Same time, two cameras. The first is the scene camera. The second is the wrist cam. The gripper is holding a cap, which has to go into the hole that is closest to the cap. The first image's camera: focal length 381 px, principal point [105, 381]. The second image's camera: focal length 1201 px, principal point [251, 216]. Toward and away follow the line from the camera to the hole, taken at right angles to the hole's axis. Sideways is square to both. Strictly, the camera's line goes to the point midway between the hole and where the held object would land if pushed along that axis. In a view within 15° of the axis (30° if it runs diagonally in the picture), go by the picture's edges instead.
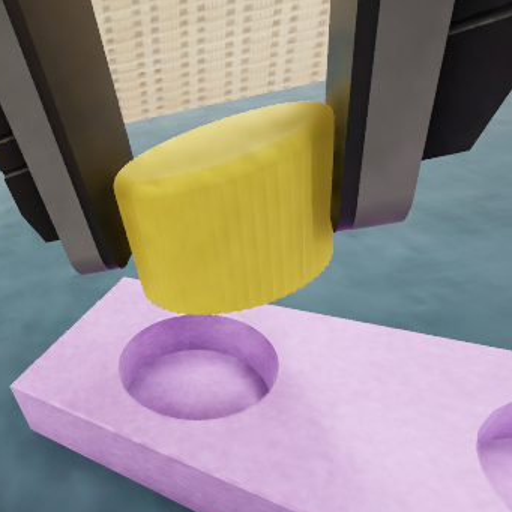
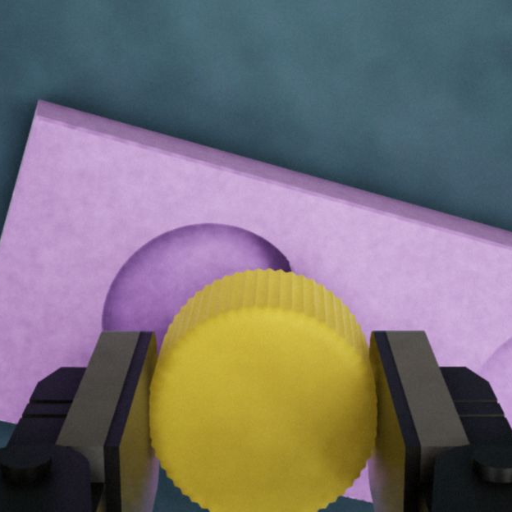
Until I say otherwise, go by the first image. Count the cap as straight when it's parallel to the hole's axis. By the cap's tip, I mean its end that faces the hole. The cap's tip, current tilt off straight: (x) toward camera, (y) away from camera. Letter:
x

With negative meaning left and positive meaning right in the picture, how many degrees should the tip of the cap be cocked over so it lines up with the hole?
-10°

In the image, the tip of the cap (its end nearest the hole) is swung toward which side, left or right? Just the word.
right

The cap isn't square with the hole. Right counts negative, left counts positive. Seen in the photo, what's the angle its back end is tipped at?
10°

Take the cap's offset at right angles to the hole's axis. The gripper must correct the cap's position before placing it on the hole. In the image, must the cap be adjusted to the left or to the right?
To the left

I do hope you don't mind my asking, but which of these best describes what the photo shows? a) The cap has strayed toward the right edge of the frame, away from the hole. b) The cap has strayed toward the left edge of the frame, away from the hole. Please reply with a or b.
a

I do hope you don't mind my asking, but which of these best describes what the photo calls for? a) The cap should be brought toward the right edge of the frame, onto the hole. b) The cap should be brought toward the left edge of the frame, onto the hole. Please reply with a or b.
b
